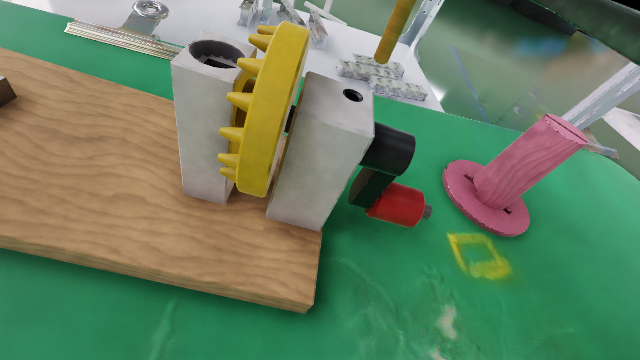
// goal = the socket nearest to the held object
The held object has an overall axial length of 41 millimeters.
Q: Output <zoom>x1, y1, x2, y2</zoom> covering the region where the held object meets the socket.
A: <zoom>310, 0, 470, 160</zoom>
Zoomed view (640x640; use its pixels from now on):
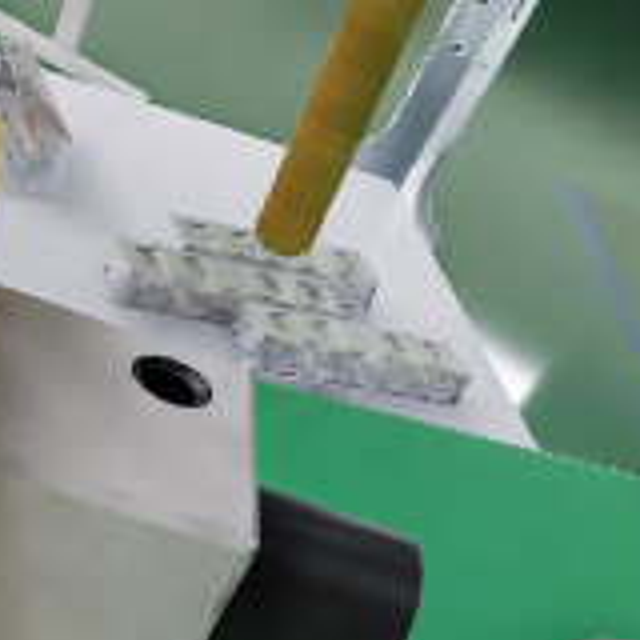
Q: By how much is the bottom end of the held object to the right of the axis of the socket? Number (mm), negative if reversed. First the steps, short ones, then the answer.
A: Lower end at (278, 246), socket at (172, 380)
Gap along the axis ≈ 14.8 mm
Pushed straight in, it lands at (206, 398)
Its miss has a component of 38.2 px right
Scale that way ≈ 10.95 px/mm
Offset = 38.2 / 10.95 = 3.5 mm
Answer: 3.5
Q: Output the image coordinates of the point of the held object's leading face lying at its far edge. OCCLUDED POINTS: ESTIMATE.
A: (283, 235)
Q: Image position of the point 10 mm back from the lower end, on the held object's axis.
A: (334, 121)
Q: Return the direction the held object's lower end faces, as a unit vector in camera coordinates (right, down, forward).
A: [-0.26, 0.64, 0.72]
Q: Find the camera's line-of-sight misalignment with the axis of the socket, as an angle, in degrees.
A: 62 degrees
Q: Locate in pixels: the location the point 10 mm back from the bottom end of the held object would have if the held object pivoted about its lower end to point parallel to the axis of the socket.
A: (337, 122)
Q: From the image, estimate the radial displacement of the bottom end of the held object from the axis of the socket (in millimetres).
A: 3.5 mm
